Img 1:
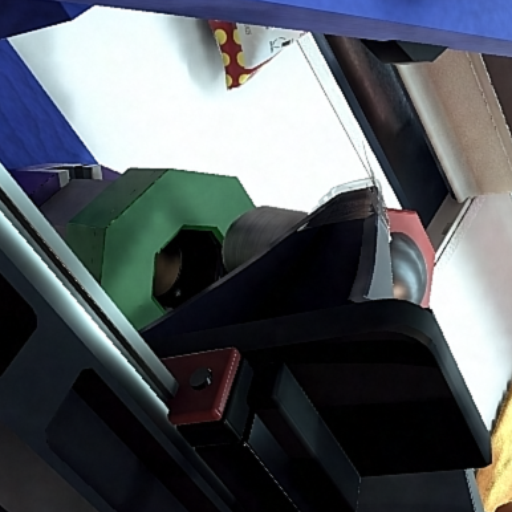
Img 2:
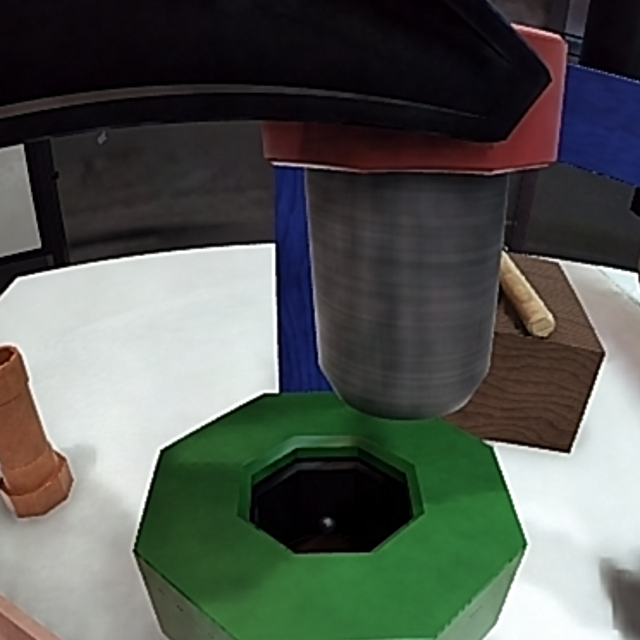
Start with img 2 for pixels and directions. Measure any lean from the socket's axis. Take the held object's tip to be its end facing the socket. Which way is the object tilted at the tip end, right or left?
Right
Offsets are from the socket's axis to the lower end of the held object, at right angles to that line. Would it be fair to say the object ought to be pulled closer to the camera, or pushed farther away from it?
pulled
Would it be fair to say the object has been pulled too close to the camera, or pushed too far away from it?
pushed
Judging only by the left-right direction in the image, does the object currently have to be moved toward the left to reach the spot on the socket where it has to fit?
Yes
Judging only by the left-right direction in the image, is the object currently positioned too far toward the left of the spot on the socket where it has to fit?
No
